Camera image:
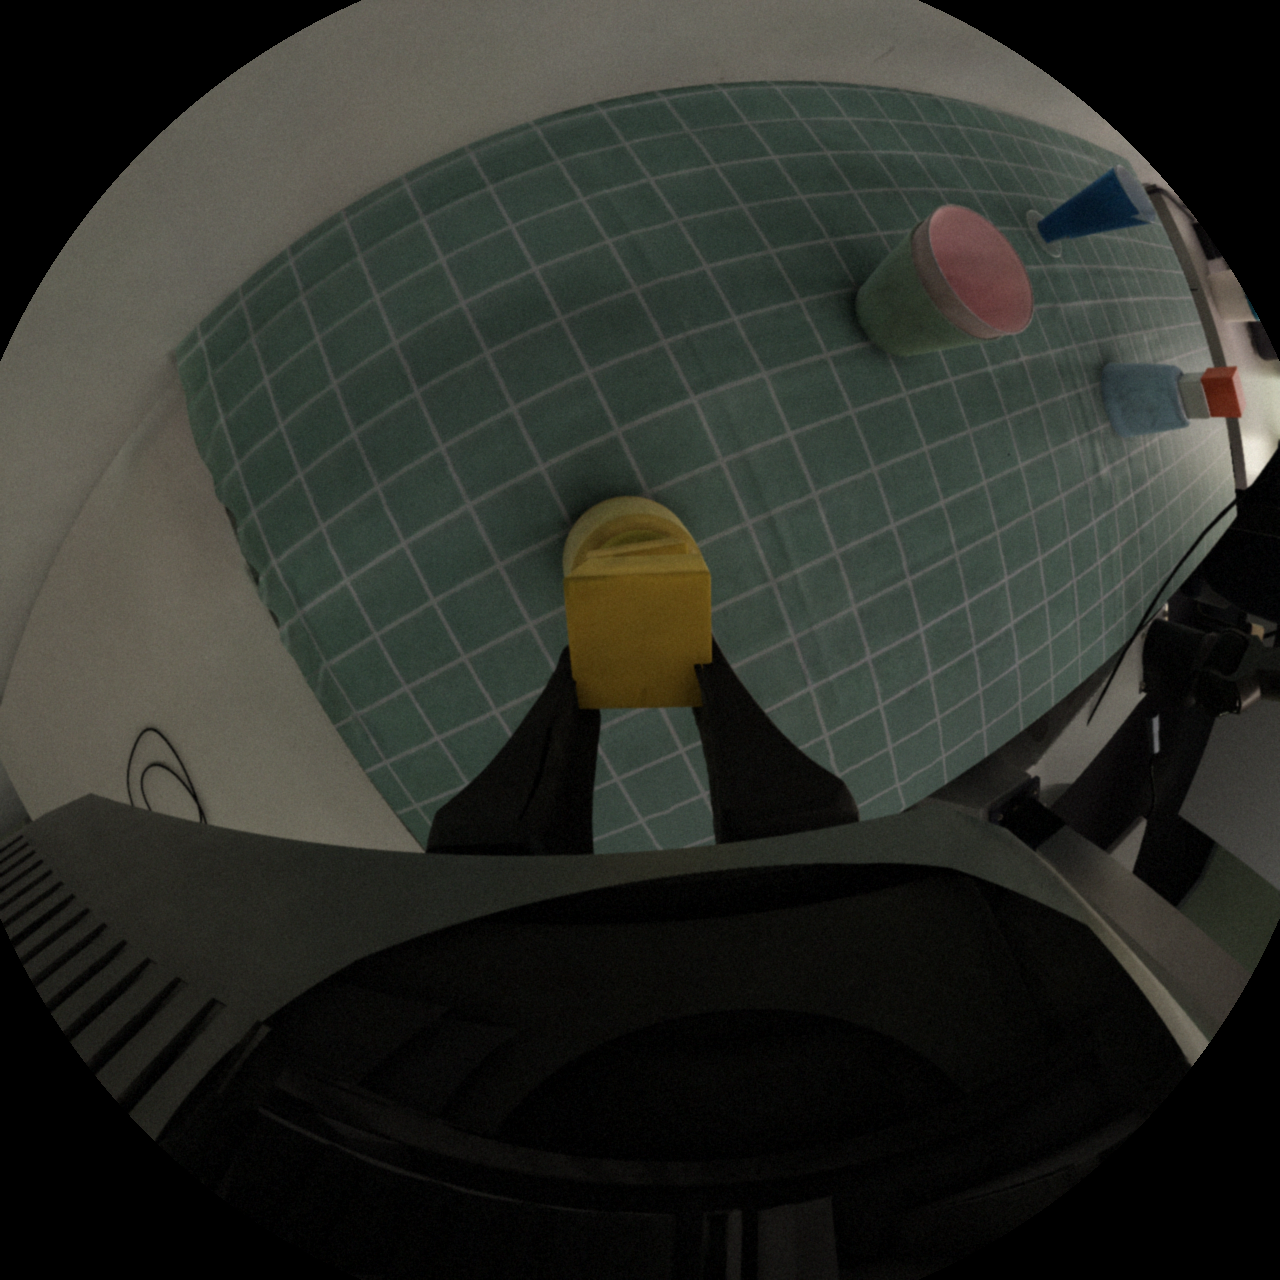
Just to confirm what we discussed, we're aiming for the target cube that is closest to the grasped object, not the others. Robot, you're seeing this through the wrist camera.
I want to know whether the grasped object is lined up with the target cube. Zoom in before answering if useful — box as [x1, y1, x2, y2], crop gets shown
[540, 480, 760, 700]
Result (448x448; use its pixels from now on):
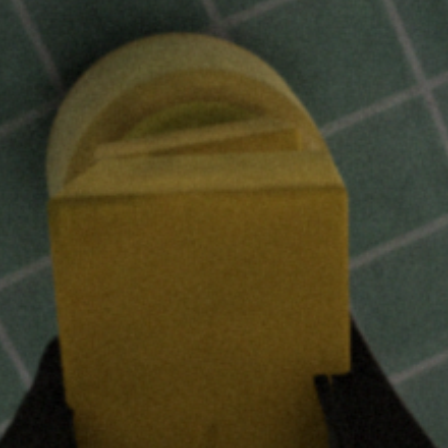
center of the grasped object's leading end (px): (217, 265)
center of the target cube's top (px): (211, 245)
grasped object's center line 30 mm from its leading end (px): (204, 323)
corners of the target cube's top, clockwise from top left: (87, 161), (301, 126), (328, 327), (125, 362)
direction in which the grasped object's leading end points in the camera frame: [0.07, -0.30, 0.95]
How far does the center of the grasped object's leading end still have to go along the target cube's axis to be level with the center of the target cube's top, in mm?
Can't tell exactly when looking along the axis: probably 0 to 16 mm. A look from the side would settle it.
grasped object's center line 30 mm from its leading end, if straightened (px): (239, 315)
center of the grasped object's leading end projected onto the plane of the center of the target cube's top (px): (210, 249)
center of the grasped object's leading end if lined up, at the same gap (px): (218, 261)
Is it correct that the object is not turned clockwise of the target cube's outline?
No
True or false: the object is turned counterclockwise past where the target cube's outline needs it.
False
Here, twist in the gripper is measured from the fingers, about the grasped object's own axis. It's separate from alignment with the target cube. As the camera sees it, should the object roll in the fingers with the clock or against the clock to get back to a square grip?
against the clock
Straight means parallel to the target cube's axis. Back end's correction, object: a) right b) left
a
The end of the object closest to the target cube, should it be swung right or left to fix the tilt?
It should be swung left.
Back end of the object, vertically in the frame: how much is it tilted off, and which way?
2.0°, down
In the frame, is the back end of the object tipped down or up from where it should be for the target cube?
down
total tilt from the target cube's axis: 8.3°
